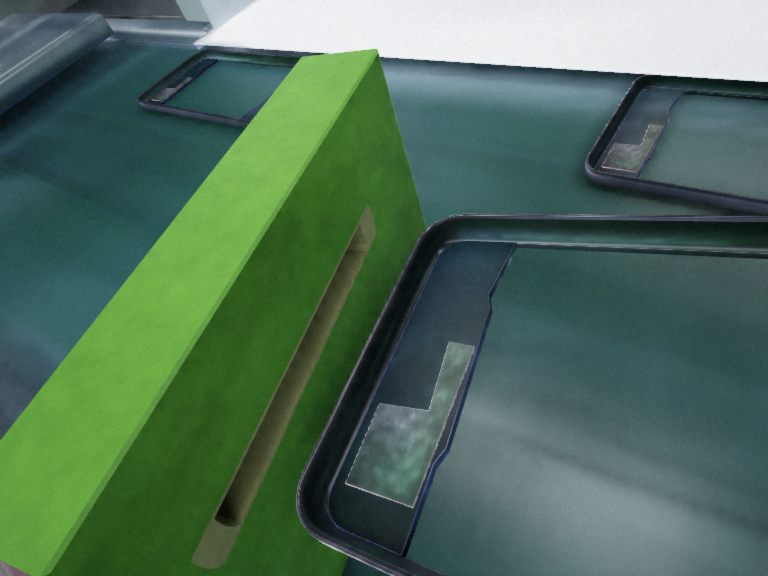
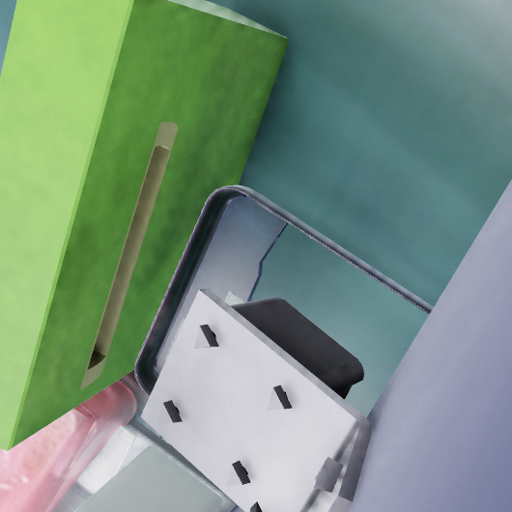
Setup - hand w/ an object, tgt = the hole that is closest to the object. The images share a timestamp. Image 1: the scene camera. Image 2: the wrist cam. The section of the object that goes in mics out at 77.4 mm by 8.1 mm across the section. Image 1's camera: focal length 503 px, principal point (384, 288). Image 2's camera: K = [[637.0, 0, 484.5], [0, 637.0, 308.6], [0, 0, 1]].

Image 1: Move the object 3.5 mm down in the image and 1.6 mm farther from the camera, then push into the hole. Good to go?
Not yet. Swing the object's back end 9° farther from the camera, pivoting on its leading end. Then make that move, and slide it straight in.

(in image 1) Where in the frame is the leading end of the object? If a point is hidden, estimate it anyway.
(373, 349)

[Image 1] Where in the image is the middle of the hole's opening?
(307, 354)

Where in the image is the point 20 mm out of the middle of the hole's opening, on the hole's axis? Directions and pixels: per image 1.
(385, 367)

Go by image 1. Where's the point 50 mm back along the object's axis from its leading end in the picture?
(623, 395)

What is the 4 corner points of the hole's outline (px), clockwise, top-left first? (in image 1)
(359, 224), (368, 246), (236, 532), (213, 519)

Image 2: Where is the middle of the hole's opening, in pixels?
(127, 261)

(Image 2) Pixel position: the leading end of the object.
(176, 281)

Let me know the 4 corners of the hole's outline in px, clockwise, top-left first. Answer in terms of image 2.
(154, 146), (171, 145), (104, 360), (87, 370)

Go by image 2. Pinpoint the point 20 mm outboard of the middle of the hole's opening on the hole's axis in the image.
(187, 289)

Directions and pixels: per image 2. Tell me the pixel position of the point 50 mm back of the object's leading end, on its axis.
(311, 370)

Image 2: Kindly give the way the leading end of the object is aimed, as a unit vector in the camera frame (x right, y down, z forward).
[-0.84, -0.54, 0.02]

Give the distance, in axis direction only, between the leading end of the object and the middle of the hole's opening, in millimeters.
17.2 mm

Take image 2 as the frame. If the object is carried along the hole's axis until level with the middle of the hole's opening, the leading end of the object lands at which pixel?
(123, 257)

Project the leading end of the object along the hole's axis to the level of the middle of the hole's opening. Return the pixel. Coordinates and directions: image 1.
(306, 339)
